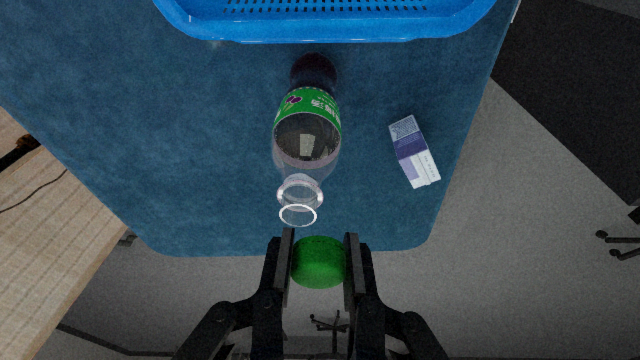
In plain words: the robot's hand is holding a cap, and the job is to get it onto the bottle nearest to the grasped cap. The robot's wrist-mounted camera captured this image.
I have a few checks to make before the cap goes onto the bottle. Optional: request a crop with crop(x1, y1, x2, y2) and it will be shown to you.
crop(240, 170, 390, 320)
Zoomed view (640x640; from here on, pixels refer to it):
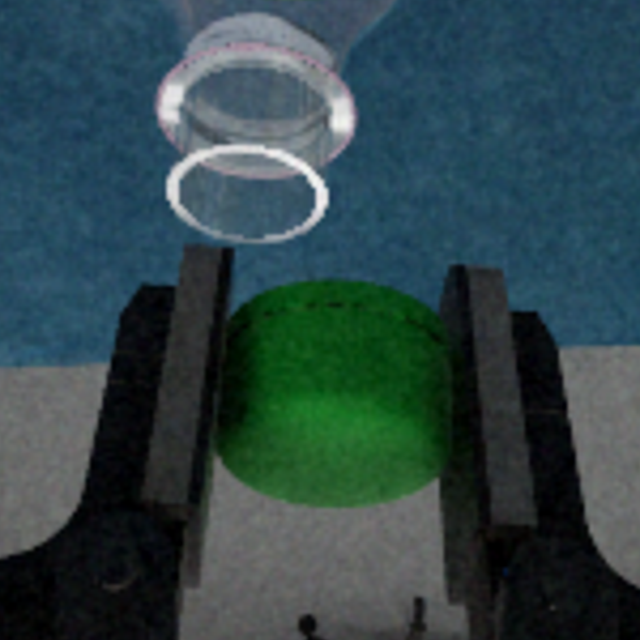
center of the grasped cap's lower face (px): (336, 342)
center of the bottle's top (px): (246, 196)
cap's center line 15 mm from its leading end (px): (333, 448)
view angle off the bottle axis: 53.1°
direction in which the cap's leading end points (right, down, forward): [0.02, -0.69, 0.72]
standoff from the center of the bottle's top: 0.0258 m
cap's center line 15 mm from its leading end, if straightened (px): (332, 449)
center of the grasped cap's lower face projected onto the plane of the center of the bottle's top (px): (342, 190)
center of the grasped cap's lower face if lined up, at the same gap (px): (229, 347)
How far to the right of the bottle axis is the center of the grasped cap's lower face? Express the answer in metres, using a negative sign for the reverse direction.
0.0145
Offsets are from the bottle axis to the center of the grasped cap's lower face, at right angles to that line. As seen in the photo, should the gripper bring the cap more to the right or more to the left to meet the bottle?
It should bring it more to the left.
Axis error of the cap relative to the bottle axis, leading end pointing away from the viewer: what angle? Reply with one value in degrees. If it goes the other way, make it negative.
1.0
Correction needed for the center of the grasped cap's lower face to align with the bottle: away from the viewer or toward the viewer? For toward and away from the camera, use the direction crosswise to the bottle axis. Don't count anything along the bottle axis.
away
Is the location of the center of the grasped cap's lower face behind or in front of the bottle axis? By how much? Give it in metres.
in front, 0.0032 m
